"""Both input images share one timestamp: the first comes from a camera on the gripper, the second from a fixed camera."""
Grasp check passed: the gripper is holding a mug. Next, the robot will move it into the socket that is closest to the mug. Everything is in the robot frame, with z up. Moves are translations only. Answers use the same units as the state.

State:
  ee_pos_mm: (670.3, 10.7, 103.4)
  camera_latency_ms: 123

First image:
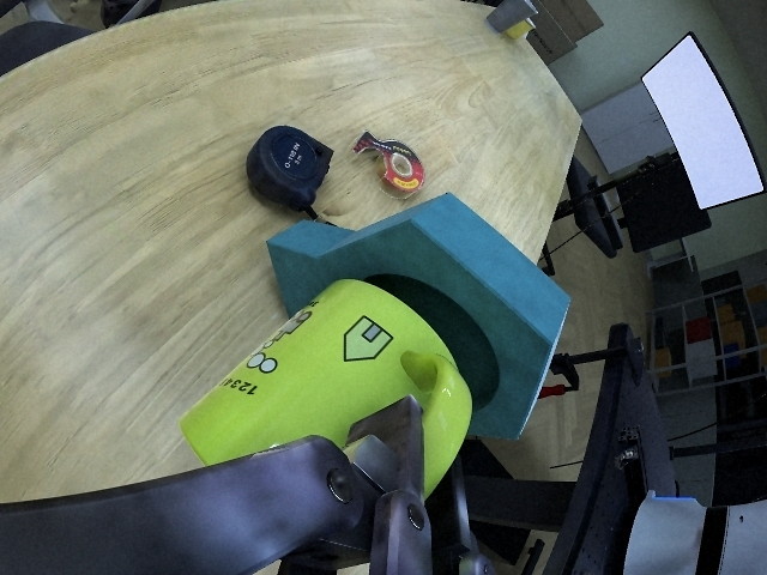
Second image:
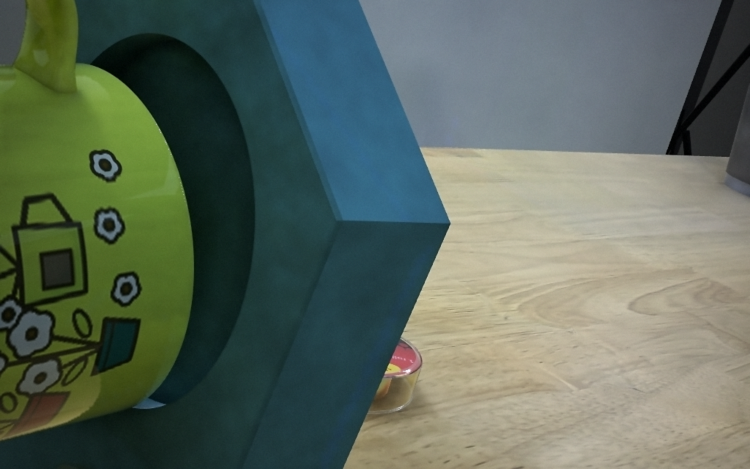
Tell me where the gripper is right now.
(670.3, 10.7, 103.4)
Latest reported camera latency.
123 ms
